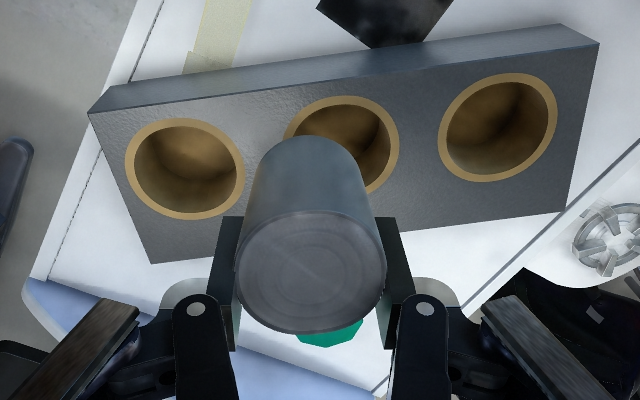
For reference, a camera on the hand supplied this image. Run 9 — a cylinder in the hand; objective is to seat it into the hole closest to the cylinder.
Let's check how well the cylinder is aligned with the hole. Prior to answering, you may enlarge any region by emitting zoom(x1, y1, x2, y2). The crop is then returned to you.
zoom(170, 30, 540, 400)
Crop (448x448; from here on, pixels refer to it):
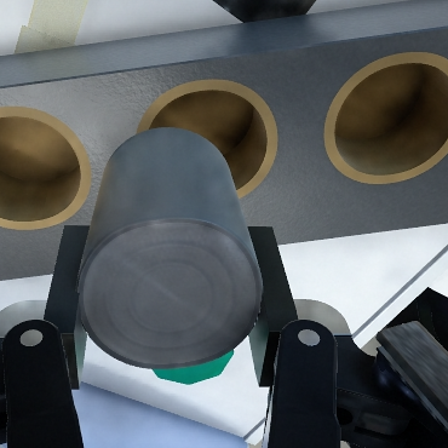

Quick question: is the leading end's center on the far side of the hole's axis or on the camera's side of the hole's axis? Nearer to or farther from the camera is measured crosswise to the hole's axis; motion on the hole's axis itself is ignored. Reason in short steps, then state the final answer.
Leading end at (167, 188), hole at (206, 147)
Gap along the axis ≈ 22.7 mm
Pushed straight in, it lands at (165, 155)
Its miss has a component of 2.7 px away from the camera
Scale that way ≈ 2.45 px/mm
Offset = 2.7 / 2.45 = 1.1 mm
Final answer: Far side

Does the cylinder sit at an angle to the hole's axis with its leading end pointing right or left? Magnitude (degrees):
0°

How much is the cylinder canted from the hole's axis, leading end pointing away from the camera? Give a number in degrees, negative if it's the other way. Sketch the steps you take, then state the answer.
Leading end at (167, 188)
50 mm back along its center line: (169, 272)
If it were straight, that would be at (174, 291)
The difference has a component of 18.7 px towards the camera
At about 3.01 px/mm, that's 18.7 / 3.01 = 6.2 mm
Its rear end leans asin(6.2 / 50) = 7° that way, so its leading end points away from the camera
Final answer: 7

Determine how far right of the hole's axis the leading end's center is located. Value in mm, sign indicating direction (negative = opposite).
-15.2

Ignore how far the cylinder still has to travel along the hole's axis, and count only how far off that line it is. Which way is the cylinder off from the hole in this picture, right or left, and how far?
Left, 15.2 mm
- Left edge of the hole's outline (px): (145, 155)
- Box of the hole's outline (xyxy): [145, 90, 266, 198]
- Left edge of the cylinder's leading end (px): (102, 196)
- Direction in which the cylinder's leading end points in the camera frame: [-0.03, -0.45, 0.89]
